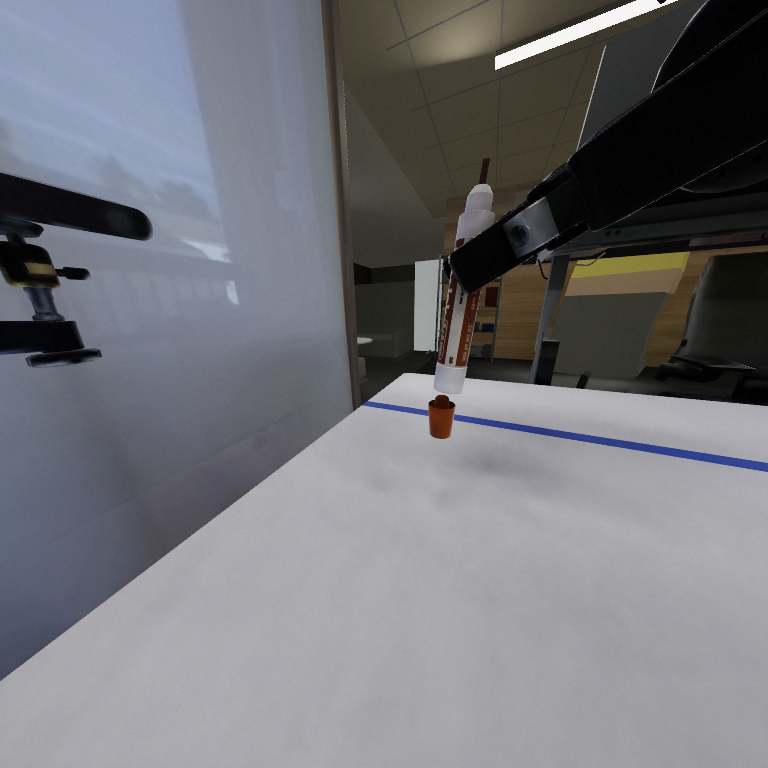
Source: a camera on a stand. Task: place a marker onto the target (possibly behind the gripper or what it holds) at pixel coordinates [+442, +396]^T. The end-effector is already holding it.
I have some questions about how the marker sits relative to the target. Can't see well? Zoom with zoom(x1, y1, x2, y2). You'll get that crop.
zoom(380, 340, 480, 440)
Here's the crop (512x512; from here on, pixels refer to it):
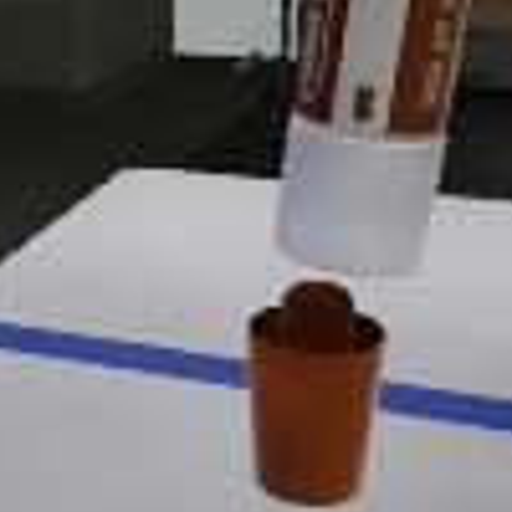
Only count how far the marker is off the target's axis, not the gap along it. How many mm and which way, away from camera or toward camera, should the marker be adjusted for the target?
7.3 mm away from the camera.
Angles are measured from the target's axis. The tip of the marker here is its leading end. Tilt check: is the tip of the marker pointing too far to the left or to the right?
left
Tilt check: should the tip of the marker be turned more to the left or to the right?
right
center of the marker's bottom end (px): [346, 252]
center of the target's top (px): [318, 288]
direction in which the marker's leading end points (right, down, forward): [-0.07, 0.94, 0.32]
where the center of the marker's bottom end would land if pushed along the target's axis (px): [342, 311]
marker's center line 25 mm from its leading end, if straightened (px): [360, 49]
